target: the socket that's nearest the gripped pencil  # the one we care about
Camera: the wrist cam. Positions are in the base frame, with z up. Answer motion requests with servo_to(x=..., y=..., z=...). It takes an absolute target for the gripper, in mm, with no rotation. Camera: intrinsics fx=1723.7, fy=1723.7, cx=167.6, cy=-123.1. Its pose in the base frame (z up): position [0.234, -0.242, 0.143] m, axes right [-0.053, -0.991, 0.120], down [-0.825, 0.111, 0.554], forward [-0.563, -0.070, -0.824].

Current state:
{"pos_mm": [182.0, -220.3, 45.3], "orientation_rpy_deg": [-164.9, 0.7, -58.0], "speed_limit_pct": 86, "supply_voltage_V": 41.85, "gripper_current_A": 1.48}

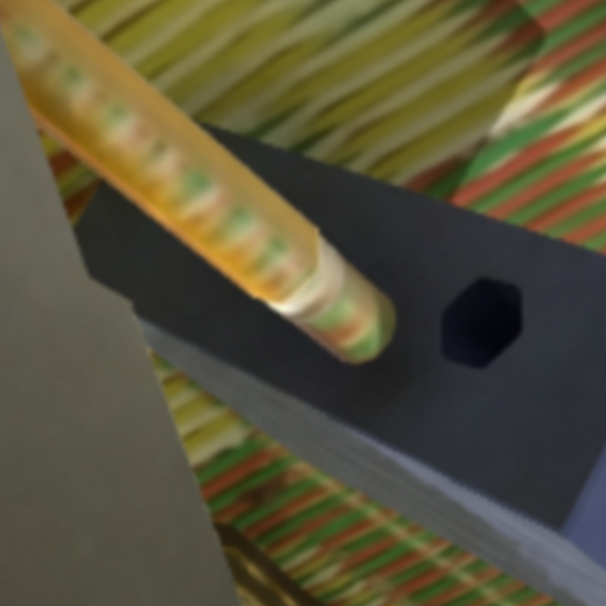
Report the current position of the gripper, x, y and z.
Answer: [182.0, -220.3, 45.3]
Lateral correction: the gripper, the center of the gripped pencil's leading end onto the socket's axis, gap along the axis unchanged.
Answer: servo_to(x=187.4, y=-227.7, z=48.1)
